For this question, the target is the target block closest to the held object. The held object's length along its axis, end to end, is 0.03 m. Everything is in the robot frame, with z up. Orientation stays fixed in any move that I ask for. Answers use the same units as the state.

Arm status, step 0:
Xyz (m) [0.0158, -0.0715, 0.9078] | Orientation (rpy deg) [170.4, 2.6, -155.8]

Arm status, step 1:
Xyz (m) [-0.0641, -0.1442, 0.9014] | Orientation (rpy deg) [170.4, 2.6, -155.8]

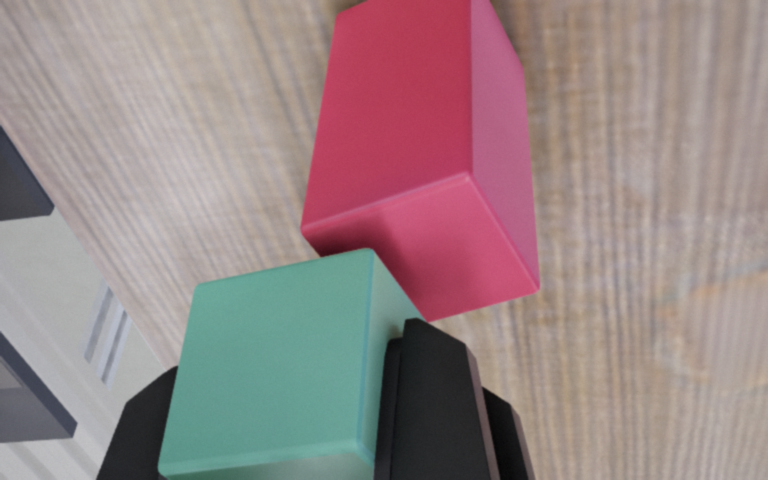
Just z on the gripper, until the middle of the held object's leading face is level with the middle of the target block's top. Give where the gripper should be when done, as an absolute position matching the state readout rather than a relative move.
[-0.0641, -0.1442, 0.8936]
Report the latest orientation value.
[170.4, 2.6, -155.8]
